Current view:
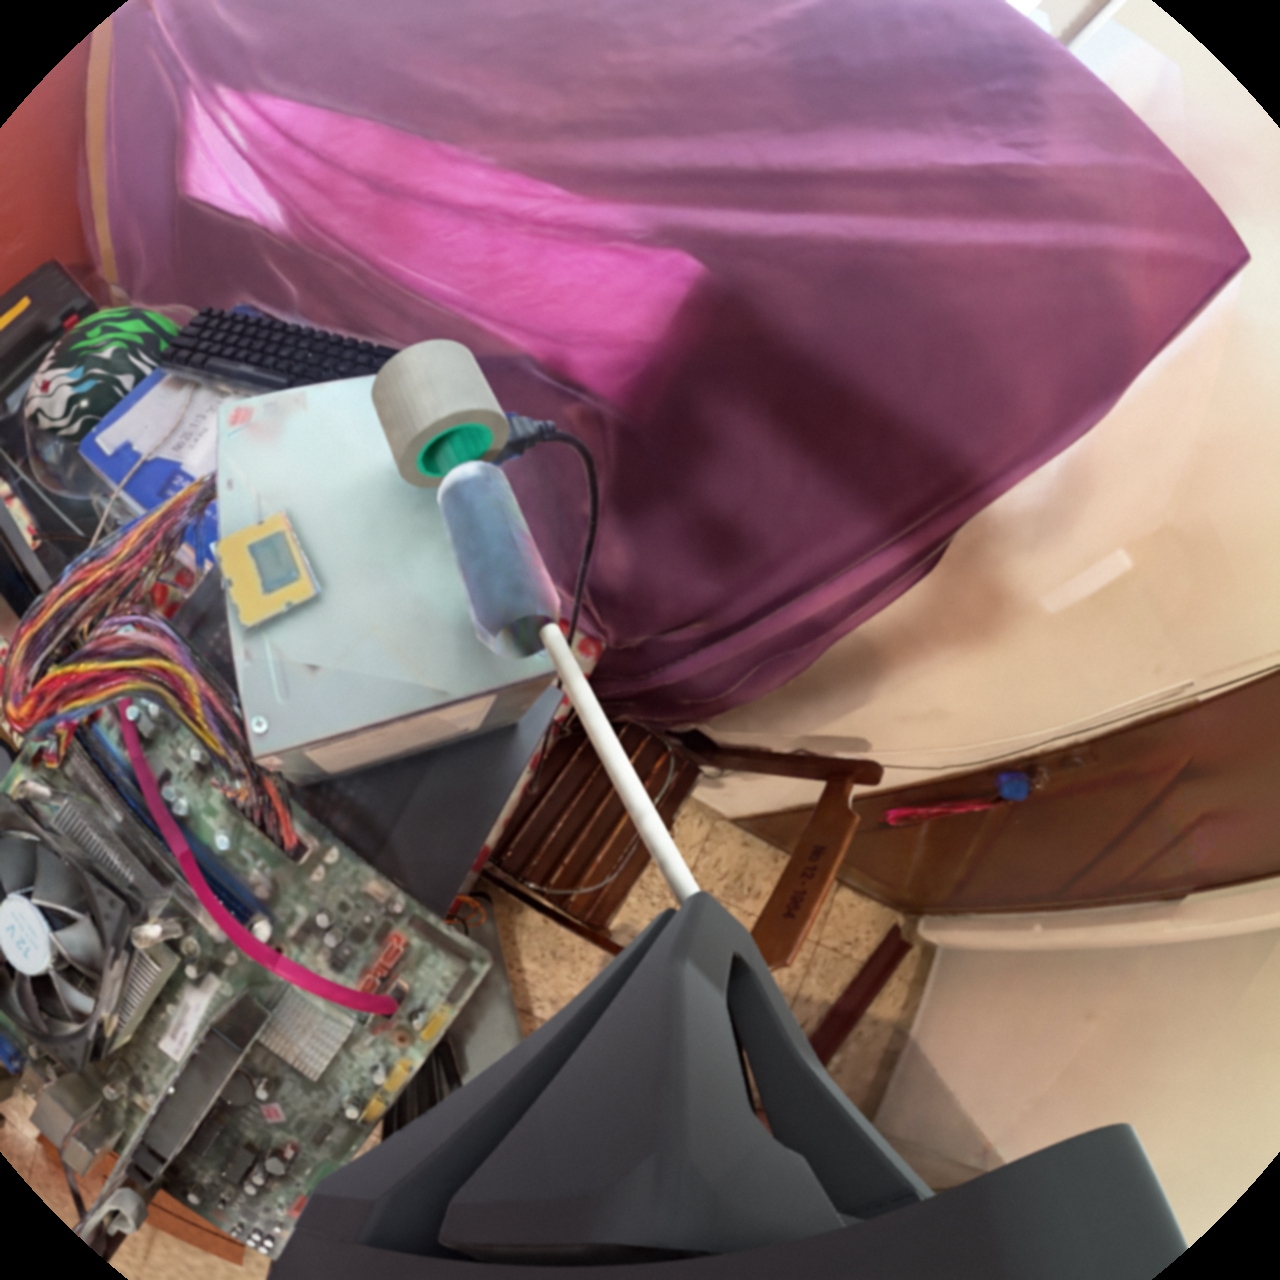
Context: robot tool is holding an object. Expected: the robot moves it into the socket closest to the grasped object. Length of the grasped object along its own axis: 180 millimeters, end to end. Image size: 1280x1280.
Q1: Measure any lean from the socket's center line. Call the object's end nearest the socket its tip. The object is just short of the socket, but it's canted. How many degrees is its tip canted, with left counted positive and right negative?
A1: -3°
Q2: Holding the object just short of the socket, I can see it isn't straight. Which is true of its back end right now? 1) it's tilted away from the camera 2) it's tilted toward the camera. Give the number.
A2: 2
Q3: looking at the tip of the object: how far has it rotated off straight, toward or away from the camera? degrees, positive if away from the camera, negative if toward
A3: +22°
